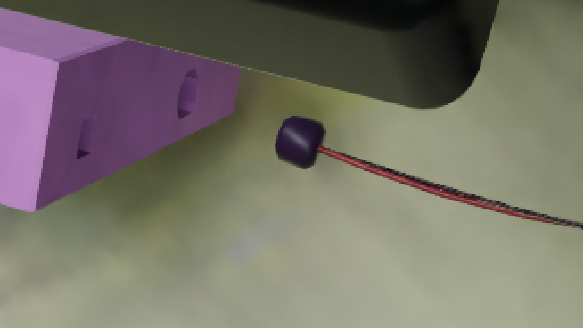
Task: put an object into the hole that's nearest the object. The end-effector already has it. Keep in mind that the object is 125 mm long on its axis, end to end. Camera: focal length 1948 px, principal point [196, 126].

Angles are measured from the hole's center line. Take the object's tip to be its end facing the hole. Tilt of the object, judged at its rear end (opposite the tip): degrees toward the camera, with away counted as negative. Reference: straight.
-3°
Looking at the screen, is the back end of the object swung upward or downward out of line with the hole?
downward
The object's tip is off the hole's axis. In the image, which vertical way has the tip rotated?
Up
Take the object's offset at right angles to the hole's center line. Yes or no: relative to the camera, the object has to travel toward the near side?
No
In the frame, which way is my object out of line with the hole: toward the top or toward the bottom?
bottom
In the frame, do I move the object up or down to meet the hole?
up
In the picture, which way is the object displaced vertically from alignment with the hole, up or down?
Down
